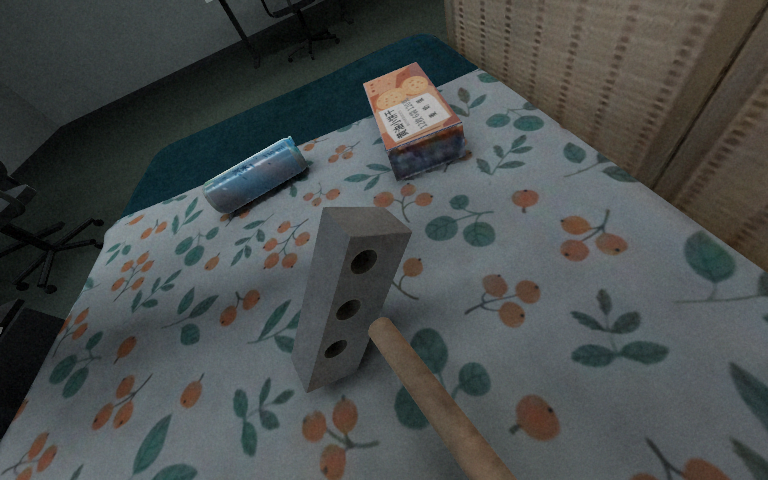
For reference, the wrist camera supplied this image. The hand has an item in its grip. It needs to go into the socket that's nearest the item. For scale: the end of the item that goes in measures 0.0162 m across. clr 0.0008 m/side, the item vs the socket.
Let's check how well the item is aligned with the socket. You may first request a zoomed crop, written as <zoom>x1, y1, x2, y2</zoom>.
<zoom>290, 270, 430, 410</zoom>
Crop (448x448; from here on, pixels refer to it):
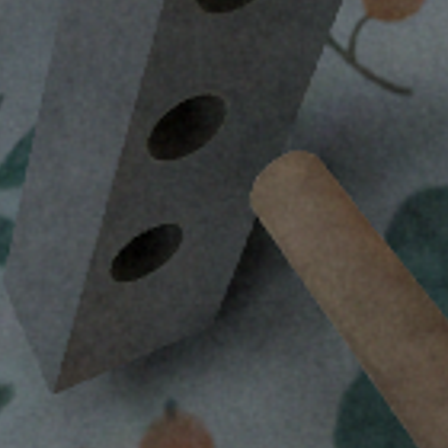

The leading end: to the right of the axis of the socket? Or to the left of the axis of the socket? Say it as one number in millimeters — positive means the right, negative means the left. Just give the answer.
9.3

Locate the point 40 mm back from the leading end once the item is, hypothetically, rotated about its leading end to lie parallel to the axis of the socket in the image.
(401, 340)

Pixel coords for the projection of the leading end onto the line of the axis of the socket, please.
(224, 182)

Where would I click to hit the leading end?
(275, 170)

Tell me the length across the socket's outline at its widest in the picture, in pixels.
91 px

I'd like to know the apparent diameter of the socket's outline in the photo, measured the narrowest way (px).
48 px

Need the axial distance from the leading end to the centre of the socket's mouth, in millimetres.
14.7 mm

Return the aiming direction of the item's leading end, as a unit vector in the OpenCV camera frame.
[-0.56, -0.53, 0.64]

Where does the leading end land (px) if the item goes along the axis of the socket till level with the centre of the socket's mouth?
(238, 118)

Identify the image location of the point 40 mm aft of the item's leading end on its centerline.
(401, 337)

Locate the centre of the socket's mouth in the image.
(187, 128)

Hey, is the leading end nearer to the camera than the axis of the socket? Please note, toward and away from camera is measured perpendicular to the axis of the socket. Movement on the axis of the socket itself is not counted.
No

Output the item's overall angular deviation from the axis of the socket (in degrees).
1°
